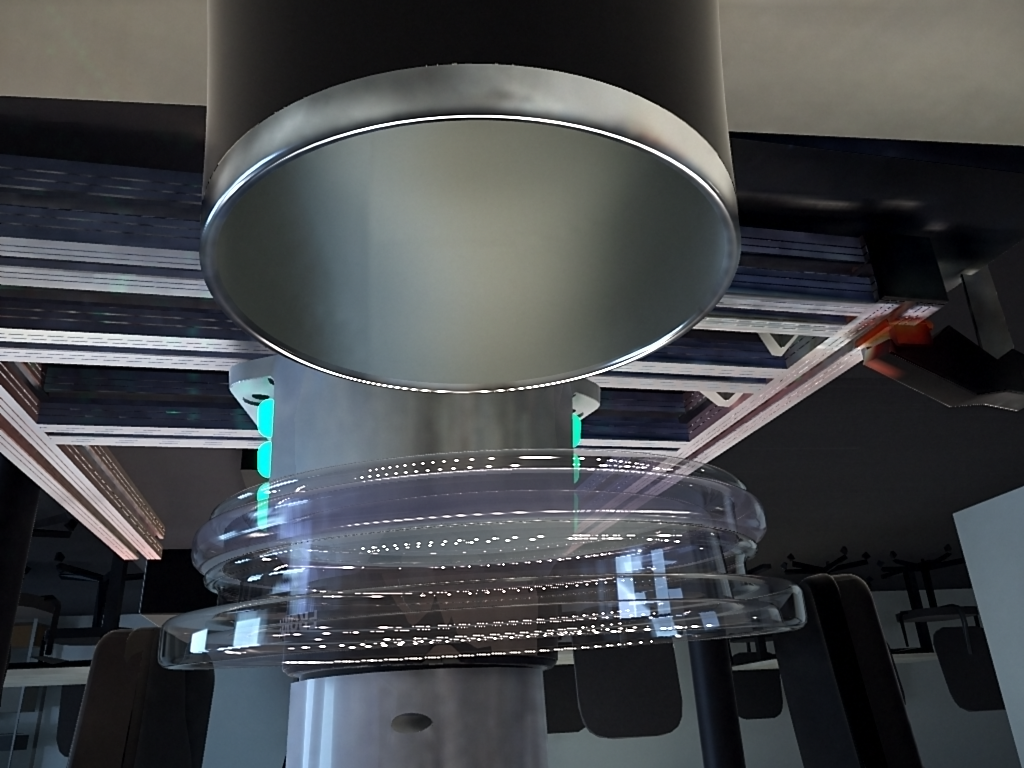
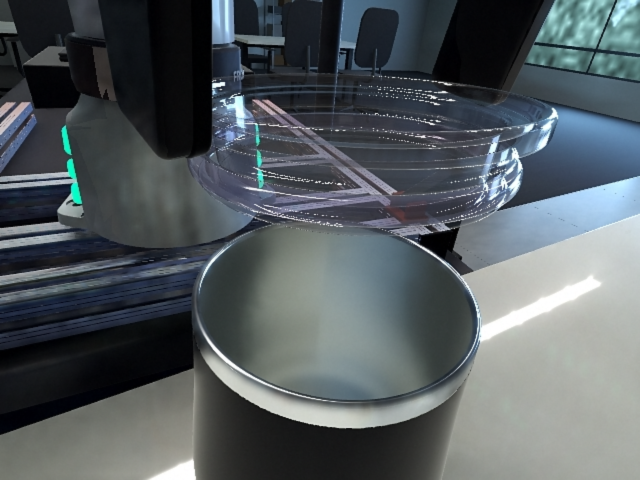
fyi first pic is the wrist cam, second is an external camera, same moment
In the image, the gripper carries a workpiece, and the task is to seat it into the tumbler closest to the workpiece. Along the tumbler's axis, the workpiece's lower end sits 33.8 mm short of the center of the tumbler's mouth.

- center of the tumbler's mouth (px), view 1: (475, 294)
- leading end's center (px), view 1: (482, 515)
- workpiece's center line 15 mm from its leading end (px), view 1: (488, 630)
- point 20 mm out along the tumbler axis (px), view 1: (479, 417)
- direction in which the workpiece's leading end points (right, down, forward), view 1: [-0.06, -0.94, 0.34]
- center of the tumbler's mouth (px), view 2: (337, 283)
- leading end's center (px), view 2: (349, 169)
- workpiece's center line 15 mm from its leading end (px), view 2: (354, 102)
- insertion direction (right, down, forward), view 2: [-0.08, 0.85, 0.51]
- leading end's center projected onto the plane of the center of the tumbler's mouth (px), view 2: (335, 282)
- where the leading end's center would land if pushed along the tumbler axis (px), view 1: (475, 296)
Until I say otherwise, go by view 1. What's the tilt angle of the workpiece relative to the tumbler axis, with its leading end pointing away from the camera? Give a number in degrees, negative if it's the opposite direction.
-3
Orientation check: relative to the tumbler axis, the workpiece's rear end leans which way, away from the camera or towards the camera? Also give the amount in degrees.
away, 3 degrees
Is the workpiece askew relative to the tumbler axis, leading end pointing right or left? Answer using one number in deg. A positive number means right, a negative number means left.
-1
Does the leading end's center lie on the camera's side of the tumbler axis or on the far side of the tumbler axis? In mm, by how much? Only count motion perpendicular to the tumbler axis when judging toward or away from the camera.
far side, 0.6 mm
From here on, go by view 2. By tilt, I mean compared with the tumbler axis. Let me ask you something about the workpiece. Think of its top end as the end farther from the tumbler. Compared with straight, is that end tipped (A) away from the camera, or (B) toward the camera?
A
